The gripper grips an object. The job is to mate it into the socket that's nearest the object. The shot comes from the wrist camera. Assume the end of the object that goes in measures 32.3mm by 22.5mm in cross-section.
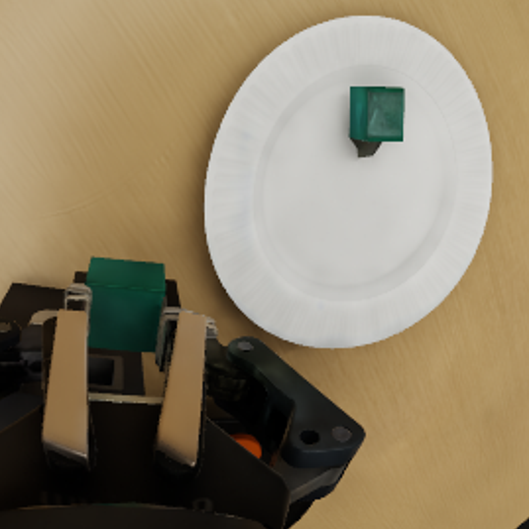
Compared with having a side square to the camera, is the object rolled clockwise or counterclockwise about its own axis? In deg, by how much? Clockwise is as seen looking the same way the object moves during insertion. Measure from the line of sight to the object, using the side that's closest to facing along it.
0 degrees

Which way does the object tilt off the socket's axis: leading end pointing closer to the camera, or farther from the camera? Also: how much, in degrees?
10 degrees farther

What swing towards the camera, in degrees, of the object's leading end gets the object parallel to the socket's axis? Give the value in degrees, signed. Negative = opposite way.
+10

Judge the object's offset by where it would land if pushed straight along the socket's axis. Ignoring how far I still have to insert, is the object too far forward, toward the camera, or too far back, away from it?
It's too far forward.

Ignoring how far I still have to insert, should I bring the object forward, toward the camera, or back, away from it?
I should bring it back.

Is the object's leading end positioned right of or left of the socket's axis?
Right

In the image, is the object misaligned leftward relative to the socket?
No

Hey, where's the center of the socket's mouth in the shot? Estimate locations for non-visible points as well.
[79, 368]

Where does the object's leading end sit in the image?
[120, 334]

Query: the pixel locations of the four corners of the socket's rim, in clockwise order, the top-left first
[48, 351], [114, 359], [114, 386], [41, 377]

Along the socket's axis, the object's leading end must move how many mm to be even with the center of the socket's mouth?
24 mm

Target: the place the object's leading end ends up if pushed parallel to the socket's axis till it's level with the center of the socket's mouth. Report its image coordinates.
[115, 376]
